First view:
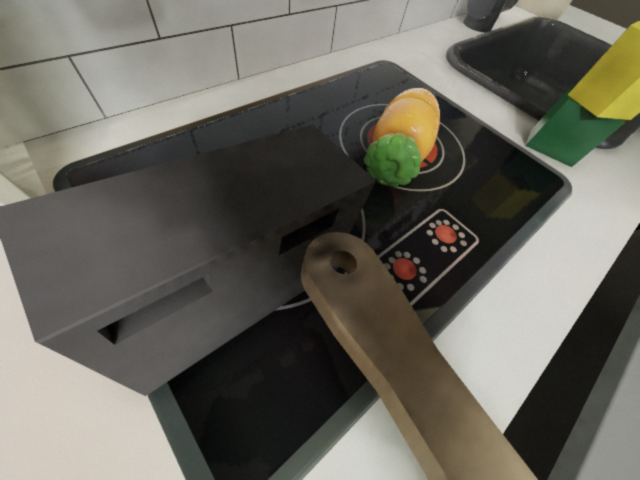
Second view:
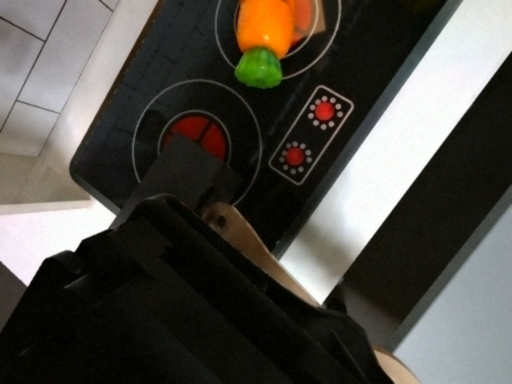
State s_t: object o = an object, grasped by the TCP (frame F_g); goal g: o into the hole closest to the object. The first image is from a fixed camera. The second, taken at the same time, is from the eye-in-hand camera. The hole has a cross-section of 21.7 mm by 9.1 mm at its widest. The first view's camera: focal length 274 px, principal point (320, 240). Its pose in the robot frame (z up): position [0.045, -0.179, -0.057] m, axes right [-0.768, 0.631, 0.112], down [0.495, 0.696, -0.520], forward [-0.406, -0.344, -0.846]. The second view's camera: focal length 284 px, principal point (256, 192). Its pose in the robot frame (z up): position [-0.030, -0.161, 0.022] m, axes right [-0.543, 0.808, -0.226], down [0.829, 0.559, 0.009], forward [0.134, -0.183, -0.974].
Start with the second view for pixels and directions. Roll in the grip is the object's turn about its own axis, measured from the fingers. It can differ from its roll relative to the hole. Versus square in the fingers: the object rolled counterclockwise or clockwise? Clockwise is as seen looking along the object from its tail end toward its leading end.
clockwise
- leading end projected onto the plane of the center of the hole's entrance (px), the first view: (310, 230)
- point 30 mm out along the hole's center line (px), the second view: (245, 235)
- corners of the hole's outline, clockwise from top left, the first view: (281, 237), (339, 207), (332, 226), (278, 255)
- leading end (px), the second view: (209, 208)
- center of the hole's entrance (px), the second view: (202, 203)
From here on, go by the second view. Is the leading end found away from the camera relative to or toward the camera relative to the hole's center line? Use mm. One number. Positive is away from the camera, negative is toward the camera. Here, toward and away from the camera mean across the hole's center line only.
-0.4
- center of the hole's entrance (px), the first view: (309, 231)
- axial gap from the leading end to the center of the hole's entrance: 5.1 mm
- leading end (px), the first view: (321, 242)
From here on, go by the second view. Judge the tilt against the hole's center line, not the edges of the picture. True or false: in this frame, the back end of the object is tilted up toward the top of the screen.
False
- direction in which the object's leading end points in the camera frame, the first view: [-0.49, -0.74, 0.47]
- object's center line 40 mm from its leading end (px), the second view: (258, 263)
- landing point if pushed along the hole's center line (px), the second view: (202, 203)
